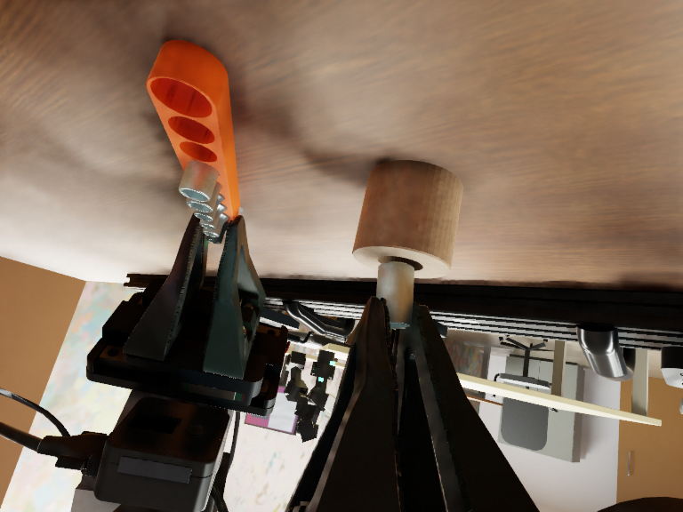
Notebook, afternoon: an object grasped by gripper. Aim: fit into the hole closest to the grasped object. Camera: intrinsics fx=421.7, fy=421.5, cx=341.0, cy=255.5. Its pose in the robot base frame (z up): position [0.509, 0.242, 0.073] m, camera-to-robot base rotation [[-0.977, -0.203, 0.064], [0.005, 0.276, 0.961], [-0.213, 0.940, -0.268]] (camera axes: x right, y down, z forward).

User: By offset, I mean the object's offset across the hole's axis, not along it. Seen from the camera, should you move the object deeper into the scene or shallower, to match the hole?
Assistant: Deeper
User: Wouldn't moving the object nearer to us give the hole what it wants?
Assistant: No
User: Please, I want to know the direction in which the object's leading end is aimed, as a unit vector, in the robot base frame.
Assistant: [0.12, 0.05, -0.99]
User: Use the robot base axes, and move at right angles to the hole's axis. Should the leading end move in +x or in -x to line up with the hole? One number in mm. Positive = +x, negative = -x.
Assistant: -1.3
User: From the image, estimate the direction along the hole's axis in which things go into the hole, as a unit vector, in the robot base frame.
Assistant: [0.00, 0.00, -1.00]
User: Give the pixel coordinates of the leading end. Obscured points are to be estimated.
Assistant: (396, 266)
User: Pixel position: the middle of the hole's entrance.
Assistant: (400, 263)
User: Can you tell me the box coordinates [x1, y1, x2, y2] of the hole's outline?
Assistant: [377, 255, 423, 271]
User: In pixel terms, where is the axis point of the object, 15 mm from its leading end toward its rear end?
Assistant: (393, 309)
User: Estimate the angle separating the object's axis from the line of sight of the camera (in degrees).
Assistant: 72.3
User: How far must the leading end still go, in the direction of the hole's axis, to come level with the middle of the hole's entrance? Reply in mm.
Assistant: 2.0 mm
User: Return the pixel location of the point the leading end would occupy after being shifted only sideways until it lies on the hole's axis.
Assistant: (399, 269)
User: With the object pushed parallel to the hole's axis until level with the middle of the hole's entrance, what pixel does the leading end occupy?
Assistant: (397, 261)
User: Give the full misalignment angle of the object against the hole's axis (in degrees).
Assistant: 7.2
